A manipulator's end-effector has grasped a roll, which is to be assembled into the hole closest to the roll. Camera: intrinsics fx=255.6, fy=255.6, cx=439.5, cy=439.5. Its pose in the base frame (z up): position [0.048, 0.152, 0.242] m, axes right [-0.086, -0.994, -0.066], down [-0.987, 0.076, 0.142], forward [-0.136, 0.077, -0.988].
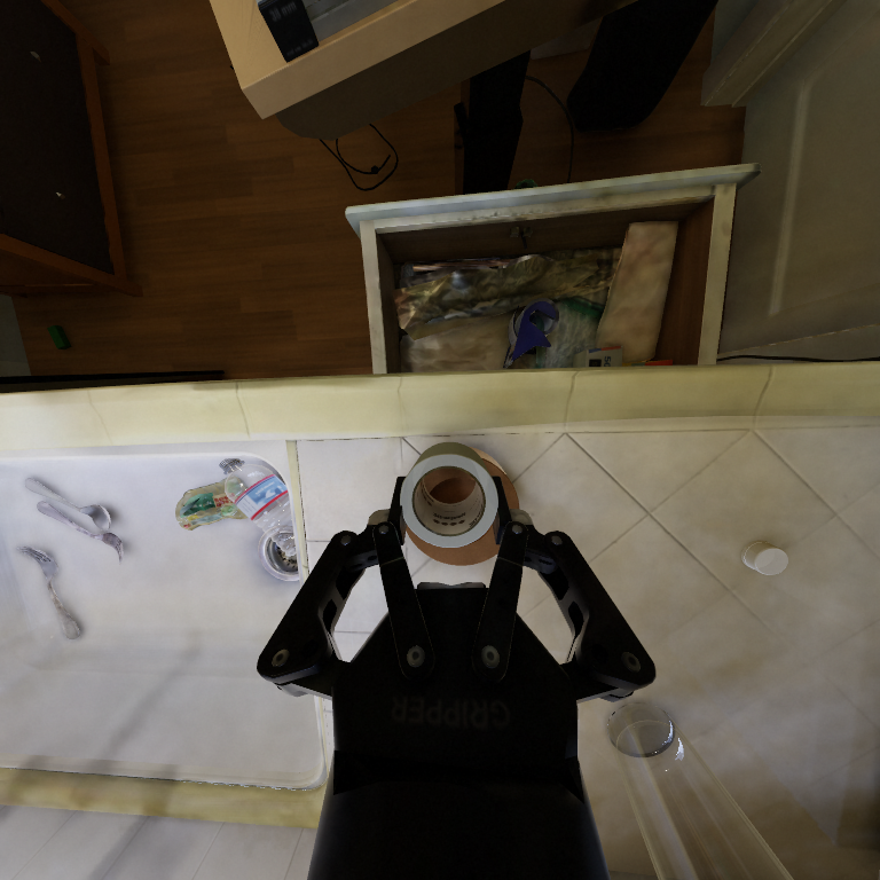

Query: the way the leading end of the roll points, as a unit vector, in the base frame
[-0.01, 0.01, -1.00]
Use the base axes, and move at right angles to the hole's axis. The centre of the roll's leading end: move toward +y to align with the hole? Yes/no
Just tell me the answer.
no
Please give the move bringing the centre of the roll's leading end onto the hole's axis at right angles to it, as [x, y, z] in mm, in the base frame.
[-32.0, -5.1, 0.0]
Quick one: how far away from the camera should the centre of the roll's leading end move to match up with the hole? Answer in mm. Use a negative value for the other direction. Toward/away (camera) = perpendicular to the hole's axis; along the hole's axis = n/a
+31.4
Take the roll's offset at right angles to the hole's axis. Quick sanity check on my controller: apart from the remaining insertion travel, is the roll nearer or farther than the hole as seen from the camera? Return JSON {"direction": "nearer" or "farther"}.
{"direction": "nearer"}
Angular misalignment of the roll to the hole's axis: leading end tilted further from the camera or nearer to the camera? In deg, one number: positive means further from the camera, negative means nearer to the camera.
+0.7
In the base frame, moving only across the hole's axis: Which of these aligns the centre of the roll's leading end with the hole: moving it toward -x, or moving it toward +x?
-x
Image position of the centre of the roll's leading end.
(449, 478)
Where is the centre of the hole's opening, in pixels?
(459, 511)
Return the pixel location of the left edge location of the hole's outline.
(424, 510)
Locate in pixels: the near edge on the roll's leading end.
(450, 441)
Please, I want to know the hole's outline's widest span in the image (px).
71 px
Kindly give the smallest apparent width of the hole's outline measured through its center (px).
67 px
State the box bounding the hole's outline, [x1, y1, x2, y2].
[424, 477, 495, 544]
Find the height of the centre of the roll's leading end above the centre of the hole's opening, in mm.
12.0 mm
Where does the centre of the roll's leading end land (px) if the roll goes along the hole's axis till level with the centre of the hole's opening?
(450, 474)
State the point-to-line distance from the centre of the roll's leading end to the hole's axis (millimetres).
32.4 mm
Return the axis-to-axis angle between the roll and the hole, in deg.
1.0°
